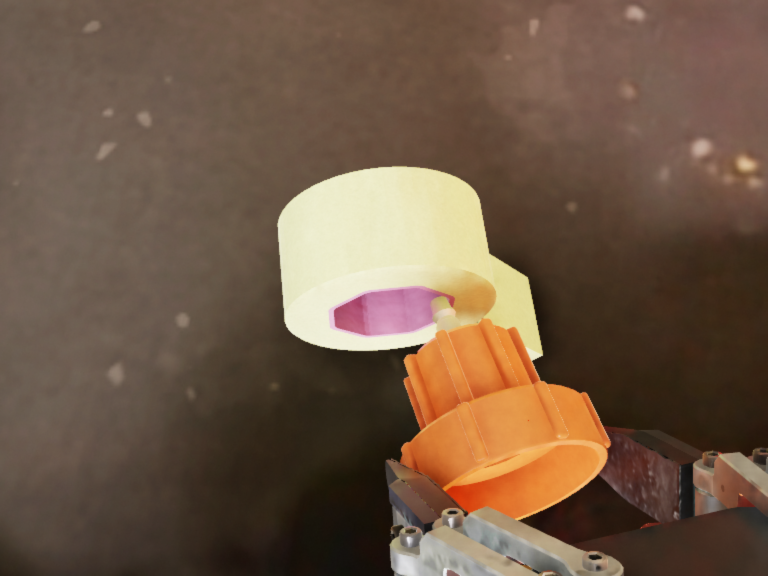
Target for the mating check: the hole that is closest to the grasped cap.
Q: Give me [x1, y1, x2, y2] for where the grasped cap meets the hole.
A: [230, 106, 700, 576]
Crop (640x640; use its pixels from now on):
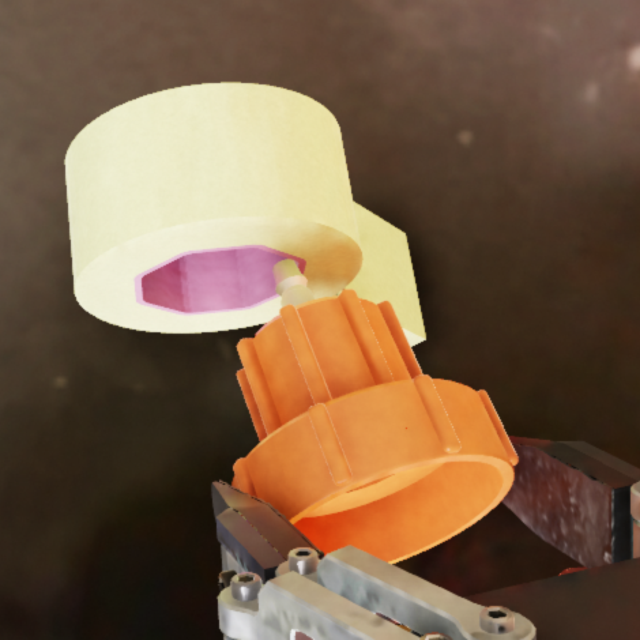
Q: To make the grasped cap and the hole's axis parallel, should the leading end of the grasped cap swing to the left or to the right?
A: right
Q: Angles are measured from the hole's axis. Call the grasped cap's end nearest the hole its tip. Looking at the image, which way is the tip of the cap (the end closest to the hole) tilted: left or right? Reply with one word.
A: left
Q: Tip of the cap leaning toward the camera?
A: No
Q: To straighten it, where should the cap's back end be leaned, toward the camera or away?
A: It should be leaned away from the camera.
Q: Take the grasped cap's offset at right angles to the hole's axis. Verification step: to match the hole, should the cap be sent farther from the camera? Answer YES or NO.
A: YES
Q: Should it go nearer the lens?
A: No
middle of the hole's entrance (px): x=219, y=282
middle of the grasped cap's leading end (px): x=283, y=266
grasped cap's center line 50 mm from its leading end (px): x=353, y=440
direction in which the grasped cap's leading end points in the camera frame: [-0.29, -0.79, 0.54]
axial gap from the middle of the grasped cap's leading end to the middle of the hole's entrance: 3 mm
